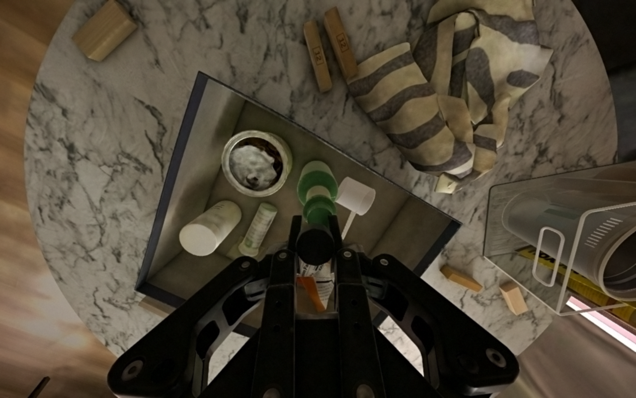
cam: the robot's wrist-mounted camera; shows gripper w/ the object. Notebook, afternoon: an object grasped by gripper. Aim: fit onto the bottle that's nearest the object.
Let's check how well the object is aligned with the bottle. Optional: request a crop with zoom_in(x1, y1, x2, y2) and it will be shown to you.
zoom_in(280, 190, 380, 290)
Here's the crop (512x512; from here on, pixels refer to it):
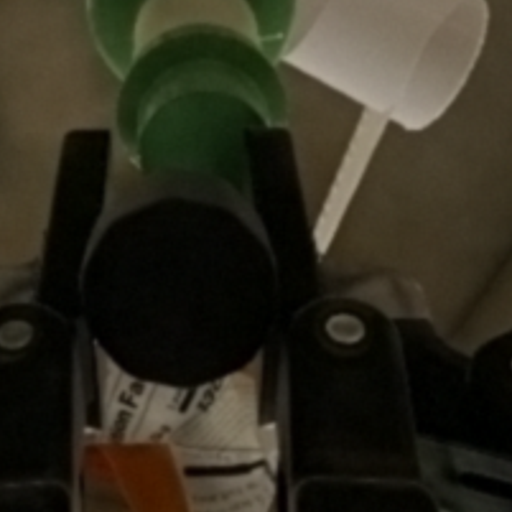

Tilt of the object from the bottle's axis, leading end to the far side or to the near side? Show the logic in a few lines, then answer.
If it were straight, the object would be seen about 30° from end-on
It's seen about 19° from end-on
Its back end leans 30 - 19 = 11° to the near side, so its leading end points to the far side
Answer: Far side

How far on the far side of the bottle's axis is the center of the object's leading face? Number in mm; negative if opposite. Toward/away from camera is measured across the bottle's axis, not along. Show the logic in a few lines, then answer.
Leading end at (178, 253), bottle at (206, 154)
Gap along the axis ≈ 23.4 mm
Pushed straight on, it lands at (177, 173)
Its miss has a component of 17.4 px to the far side
Scale that way ≈ 6.17 px/mm
Offset = 17.4 / 6.17 = 2.8 mm
Answer: 2.8

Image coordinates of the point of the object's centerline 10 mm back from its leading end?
(178, 282)

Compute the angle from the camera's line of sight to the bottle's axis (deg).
24°

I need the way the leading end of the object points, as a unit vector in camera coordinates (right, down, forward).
[-0.01, -0.13, 0.99]

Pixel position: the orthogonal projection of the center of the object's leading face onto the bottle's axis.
(212, 231)

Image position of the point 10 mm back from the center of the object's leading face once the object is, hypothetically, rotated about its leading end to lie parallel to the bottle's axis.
(179, 297)
